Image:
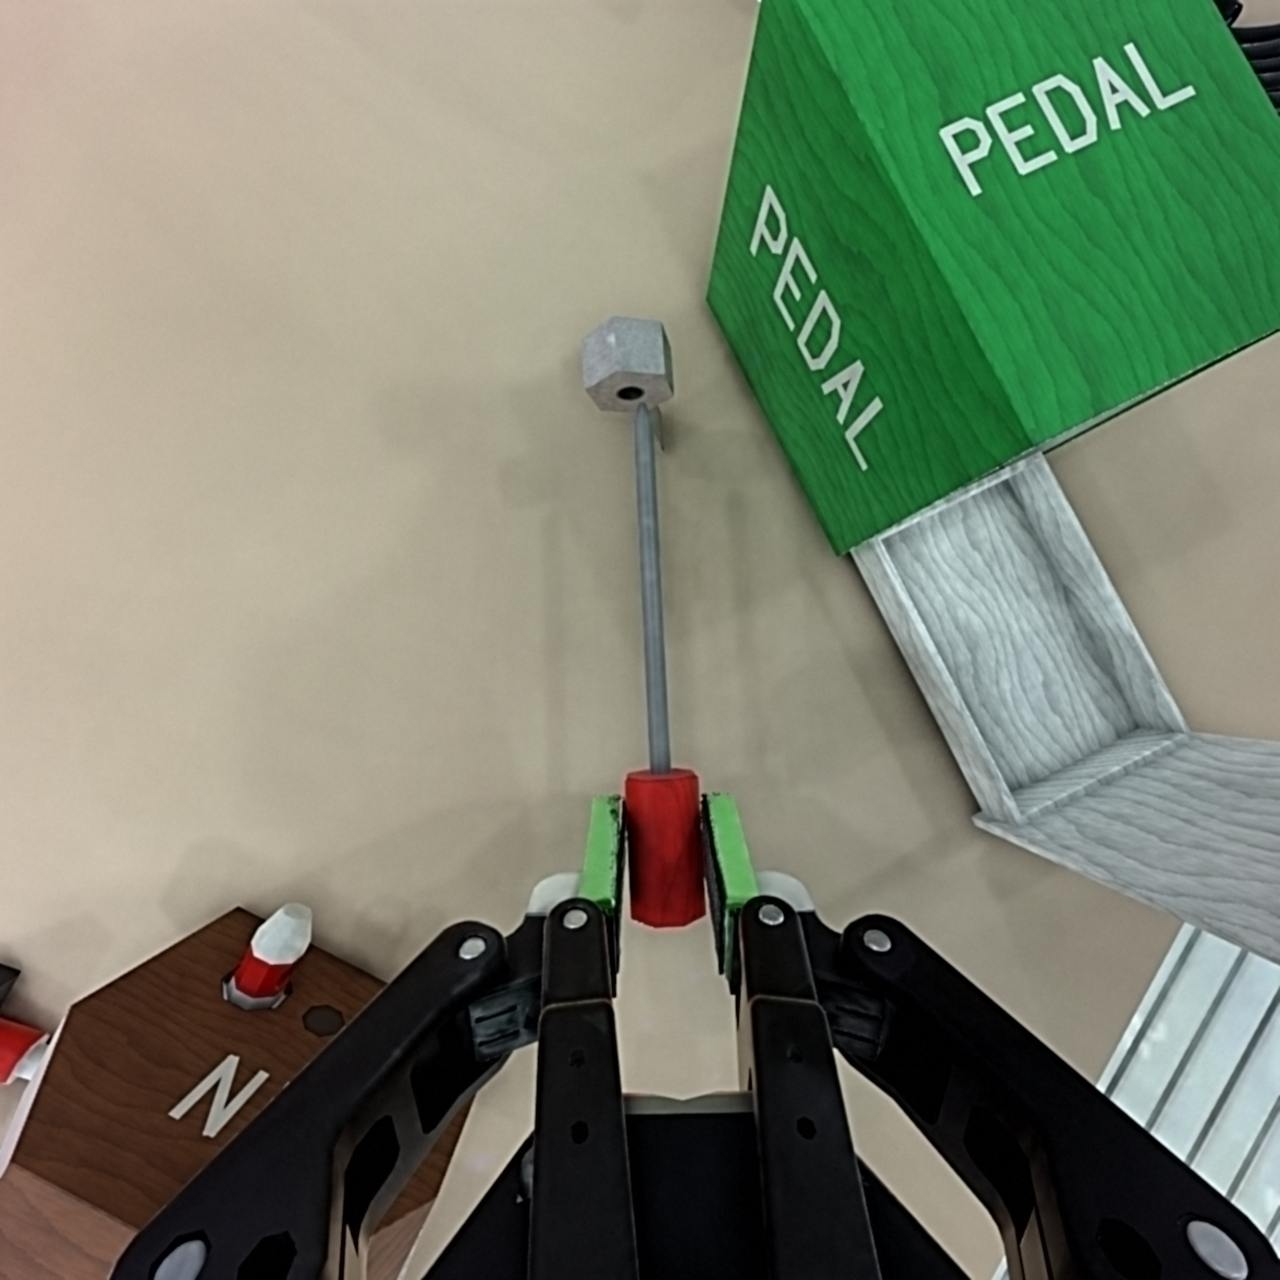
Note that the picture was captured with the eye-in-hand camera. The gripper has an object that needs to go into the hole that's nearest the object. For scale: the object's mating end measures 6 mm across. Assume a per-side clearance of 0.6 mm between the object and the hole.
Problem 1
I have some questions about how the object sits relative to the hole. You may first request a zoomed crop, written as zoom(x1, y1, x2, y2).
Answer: zoom(550, 340, 730, 520)
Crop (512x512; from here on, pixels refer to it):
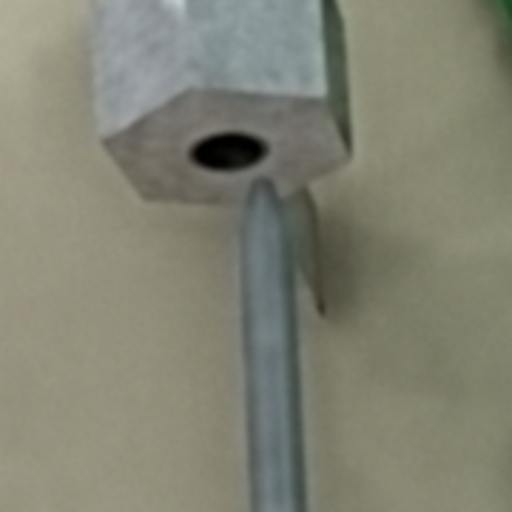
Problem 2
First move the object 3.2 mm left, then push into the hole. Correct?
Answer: Yes. It's already straight, so go ahead.
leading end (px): [261, 180]
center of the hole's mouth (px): [228, 152]
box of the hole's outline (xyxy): [194, 134, 262, 169]
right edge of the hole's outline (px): [263, 149]
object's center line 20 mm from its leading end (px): [271, 369]
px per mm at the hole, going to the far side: 4.9
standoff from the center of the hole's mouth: 3.3 mm
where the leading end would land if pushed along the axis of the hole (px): [259, 149]
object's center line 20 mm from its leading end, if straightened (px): [274, 371]
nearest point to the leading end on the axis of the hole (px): [230, 183]
